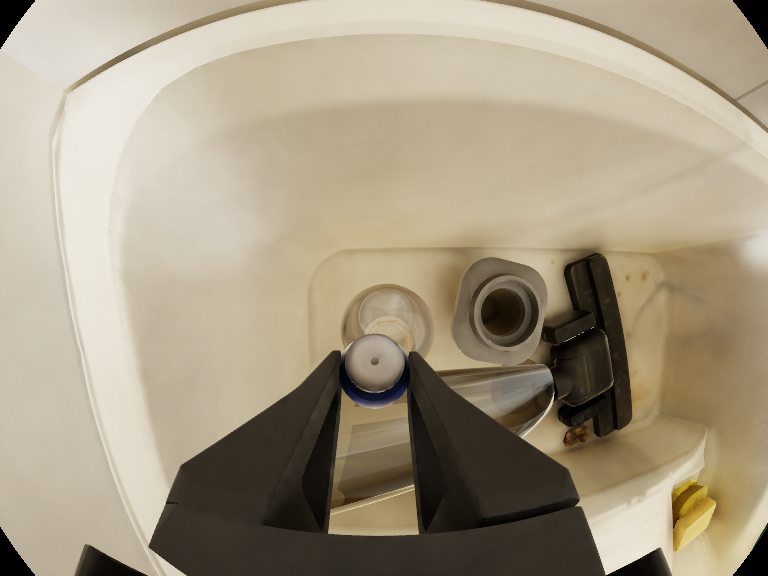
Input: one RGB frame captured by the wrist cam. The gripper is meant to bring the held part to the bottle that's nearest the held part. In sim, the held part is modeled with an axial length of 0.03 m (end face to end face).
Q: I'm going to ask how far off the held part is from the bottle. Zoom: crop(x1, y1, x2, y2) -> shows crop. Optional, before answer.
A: crop(290, 310, 490, 510)
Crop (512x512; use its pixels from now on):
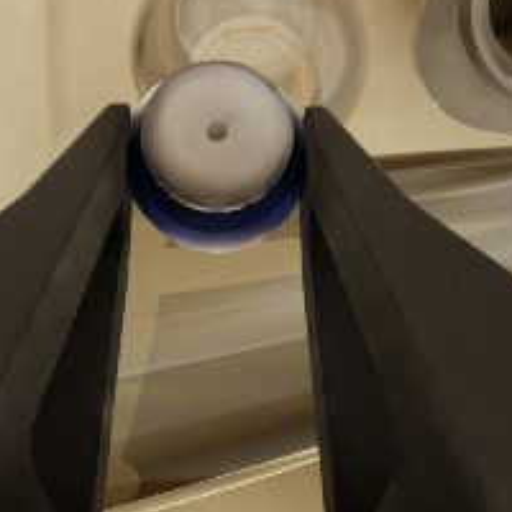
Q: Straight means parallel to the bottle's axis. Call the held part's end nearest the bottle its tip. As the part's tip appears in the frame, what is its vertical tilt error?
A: Tip tilted down
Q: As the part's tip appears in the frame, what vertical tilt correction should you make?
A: Tip tilted up
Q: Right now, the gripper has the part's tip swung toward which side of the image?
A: Left
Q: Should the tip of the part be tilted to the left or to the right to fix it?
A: The tip should be tilted to the right.
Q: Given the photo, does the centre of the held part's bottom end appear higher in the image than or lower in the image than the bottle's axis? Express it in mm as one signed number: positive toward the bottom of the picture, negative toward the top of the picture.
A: 9.8
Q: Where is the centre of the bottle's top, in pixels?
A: [251, 90]
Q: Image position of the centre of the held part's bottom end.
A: [216, 168]
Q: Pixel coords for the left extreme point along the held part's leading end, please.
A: [131, 166]
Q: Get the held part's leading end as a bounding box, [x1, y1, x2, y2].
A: [131, 86, 301, 252]
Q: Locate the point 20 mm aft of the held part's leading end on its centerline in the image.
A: [216, 146]
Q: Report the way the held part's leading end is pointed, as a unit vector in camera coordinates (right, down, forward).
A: [-0.03, 0.42, 0.91]
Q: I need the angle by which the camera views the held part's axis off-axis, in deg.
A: 8
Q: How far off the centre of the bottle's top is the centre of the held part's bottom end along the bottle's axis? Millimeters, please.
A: Unclear from nearly end-on: roughly 8 to 23 mm. A side view would settle it.
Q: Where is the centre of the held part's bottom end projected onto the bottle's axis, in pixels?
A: [253, 106]
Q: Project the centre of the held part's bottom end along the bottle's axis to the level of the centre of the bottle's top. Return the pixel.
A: [219, 145]
